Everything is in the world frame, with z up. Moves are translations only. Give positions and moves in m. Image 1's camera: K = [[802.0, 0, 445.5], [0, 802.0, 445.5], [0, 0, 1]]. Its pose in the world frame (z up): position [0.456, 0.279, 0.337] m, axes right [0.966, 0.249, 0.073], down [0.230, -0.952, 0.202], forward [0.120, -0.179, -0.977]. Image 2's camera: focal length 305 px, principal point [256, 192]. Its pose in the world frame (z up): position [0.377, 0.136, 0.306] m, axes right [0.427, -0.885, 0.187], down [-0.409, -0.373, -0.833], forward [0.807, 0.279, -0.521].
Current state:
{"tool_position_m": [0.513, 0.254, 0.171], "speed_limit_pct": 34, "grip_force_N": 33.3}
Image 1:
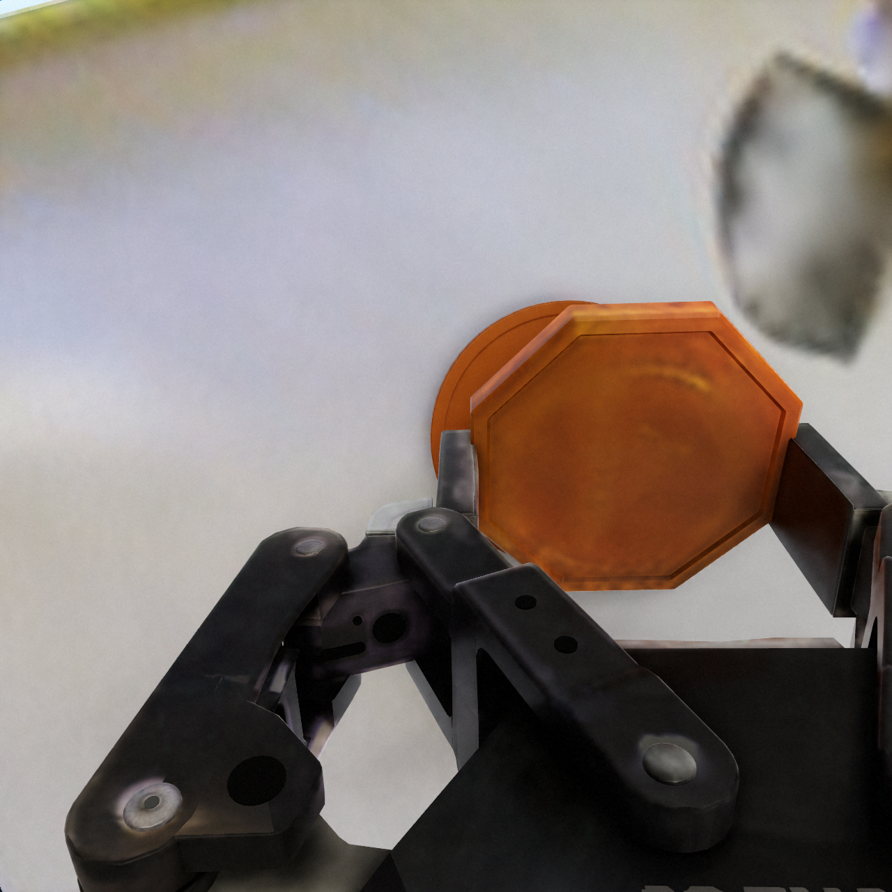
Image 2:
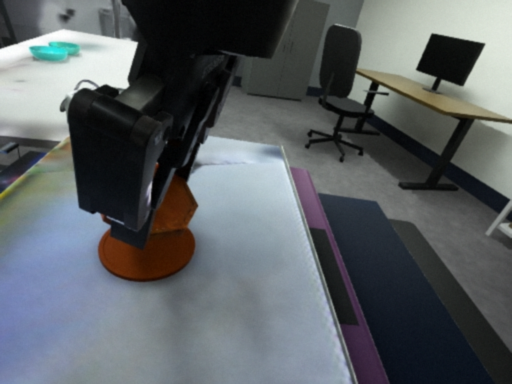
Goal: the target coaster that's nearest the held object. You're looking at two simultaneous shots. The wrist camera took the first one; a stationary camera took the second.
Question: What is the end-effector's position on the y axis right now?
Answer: 0.254 m
